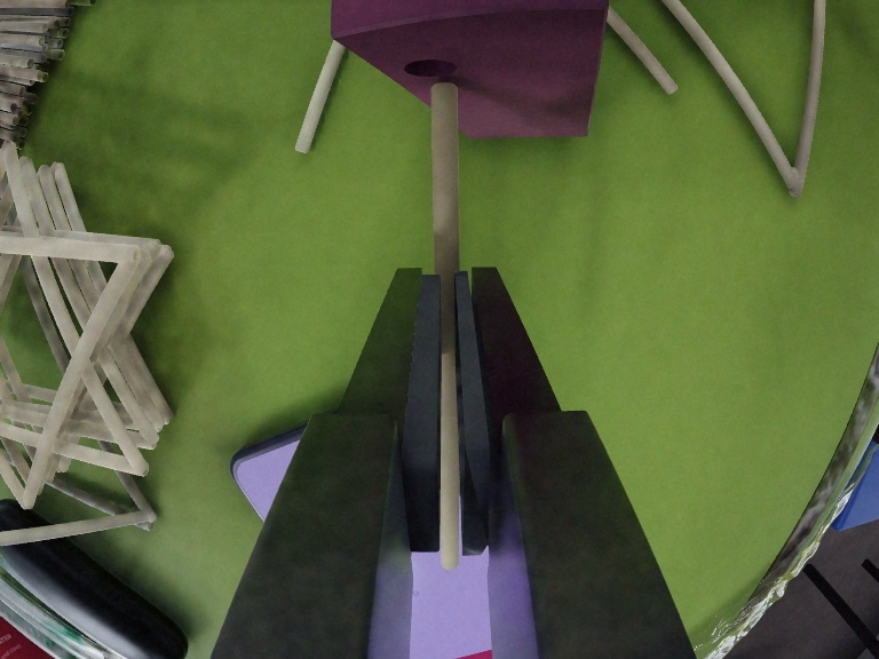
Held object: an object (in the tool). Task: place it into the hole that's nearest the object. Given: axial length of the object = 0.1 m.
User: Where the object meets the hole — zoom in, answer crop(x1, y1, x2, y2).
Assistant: crop(310, 30, 570, 290)
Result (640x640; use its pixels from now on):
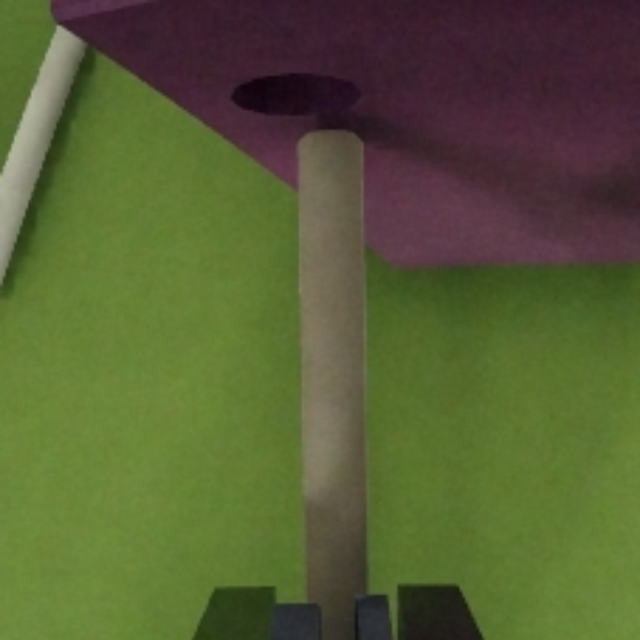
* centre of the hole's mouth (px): (296, 95)
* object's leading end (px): (329, 135)
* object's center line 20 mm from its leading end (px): (335, 433)
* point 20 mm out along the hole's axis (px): (302, 411)
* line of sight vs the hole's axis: 70°
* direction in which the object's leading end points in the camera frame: [-0.02, -0.95, -0.32]
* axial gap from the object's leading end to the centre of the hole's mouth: 1.2 mm
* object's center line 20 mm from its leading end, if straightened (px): (336, 433)
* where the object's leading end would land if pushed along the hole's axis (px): (329, 117)
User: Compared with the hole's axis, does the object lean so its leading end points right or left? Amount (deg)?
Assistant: 0°
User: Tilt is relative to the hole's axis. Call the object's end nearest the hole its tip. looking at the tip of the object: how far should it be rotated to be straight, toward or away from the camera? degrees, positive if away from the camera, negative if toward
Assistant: +5°
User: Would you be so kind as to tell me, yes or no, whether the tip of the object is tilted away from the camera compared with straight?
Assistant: No
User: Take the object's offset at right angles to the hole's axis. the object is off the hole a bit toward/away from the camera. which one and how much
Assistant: away, 4.7 mm
